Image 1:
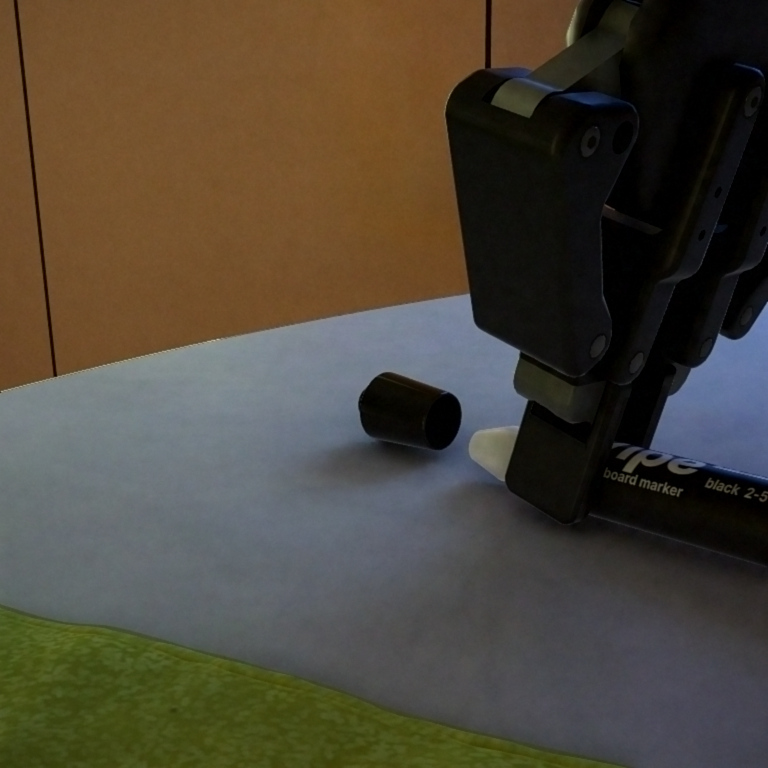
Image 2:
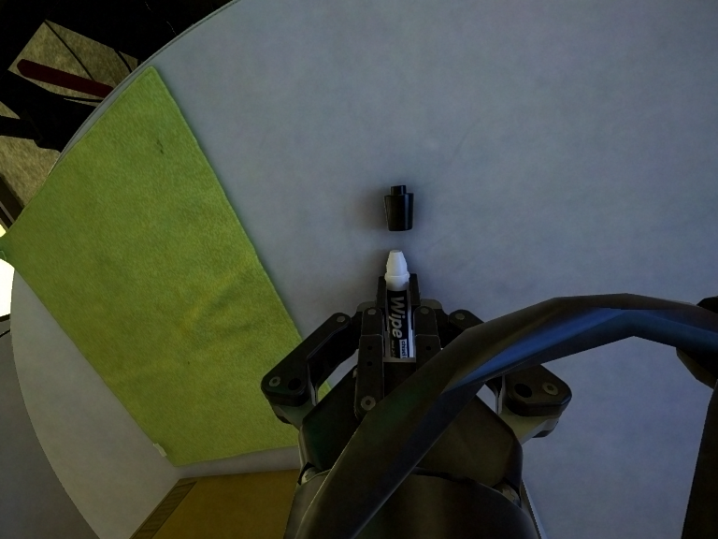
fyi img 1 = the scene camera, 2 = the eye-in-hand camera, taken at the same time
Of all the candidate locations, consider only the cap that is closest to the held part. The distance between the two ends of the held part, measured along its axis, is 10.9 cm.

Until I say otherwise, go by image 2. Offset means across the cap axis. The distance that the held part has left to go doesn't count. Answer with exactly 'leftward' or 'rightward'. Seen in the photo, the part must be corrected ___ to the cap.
rightward
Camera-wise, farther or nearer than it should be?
Farther
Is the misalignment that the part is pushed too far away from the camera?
Yes
